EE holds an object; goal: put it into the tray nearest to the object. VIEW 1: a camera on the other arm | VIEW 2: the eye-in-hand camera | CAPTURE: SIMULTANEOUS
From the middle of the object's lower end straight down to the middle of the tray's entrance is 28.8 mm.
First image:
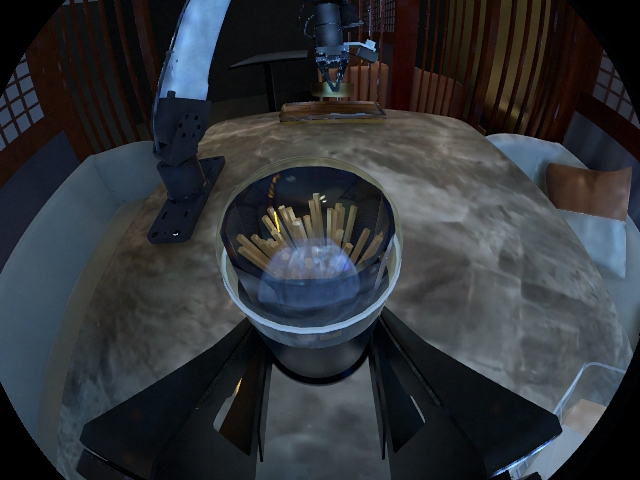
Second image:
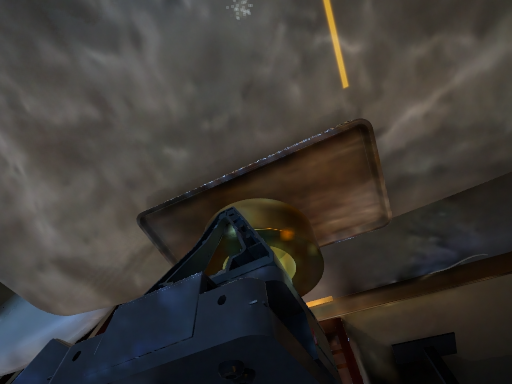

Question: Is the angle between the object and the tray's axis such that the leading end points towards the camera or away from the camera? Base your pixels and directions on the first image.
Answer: towards
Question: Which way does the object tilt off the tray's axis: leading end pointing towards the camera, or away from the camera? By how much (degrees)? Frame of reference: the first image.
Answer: 9.8 degrees towards
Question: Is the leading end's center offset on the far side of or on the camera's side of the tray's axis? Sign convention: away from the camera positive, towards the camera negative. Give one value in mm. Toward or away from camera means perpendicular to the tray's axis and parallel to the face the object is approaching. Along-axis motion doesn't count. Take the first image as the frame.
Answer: +4.0
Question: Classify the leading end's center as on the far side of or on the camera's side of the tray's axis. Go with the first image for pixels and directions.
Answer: far side
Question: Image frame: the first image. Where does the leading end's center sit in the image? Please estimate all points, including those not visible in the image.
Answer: [332, 95]
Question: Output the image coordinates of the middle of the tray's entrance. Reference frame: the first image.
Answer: [331, 106]
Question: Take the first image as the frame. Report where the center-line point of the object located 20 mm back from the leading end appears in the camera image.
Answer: [332, 87]
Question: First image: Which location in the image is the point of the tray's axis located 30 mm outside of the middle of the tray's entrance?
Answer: [331, 95]
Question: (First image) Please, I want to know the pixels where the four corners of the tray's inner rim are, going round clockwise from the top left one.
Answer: [284, 103], [375, 101], [385, 114], [279, 116]
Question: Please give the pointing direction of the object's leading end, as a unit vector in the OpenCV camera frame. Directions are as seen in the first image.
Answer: [0.01, 0.78, 0.62]
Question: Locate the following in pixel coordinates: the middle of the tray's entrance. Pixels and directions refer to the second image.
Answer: [260, 220]
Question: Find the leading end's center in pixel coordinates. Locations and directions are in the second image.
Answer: [258, 241]
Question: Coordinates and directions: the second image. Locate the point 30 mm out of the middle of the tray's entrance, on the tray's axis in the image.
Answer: [259, 238]
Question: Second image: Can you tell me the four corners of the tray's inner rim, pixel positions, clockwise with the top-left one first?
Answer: [136, 219], [366, 120], [389, 222], [190, 286]
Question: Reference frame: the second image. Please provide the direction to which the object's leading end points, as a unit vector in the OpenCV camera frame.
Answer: [-0.01, -0.55, 0.83]
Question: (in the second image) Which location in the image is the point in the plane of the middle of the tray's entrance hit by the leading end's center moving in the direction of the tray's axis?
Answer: [259, 224]
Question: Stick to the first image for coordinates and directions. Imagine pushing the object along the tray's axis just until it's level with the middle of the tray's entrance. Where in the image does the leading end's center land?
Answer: [332, 106]
